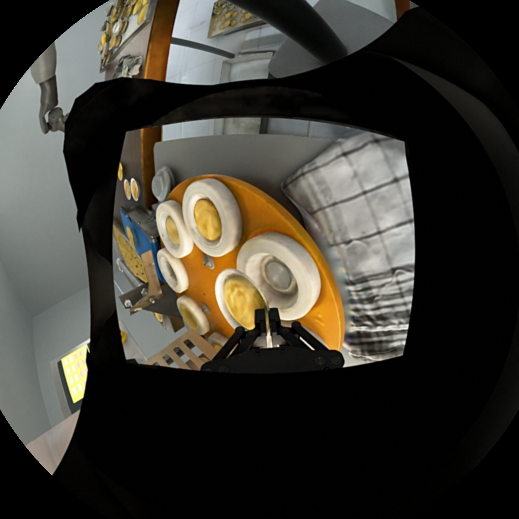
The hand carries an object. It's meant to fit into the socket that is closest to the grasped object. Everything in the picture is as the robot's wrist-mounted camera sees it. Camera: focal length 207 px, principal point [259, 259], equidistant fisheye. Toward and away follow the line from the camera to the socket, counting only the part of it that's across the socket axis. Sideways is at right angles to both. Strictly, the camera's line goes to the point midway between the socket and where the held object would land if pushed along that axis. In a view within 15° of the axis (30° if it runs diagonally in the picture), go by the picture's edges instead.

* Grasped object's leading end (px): [250, 299]
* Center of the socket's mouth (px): [270, 283]
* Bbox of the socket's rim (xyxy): [246, 253, 298, 309]
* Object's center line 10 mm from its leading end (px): [243, 304]
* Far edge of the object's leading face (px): [239, 308]
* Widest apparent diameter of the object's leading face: 49 px
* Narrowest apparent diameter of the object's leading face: 30 px
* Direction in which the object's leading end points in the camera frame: [0.65, -0.29, 0.70]
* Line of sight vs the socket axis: 48.9 deg
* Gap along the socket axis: 34.5 mm
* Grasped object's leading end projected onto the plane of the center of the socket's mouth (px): [270, 283]
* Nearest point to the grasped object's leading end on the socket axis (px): [249, 299]
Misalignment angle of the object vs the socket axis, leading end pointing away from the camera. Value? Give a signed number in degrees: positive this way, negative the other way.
3.4
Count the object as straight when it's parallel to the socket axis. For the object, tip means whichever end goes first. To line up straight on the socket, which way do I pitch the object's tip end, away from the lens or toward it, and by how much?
Toward the lens, 3.4°
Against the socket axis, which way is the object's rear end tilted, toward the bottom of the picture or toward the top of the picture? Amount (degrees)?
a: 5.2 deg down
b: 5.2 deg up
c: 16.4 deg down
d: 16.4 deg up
b
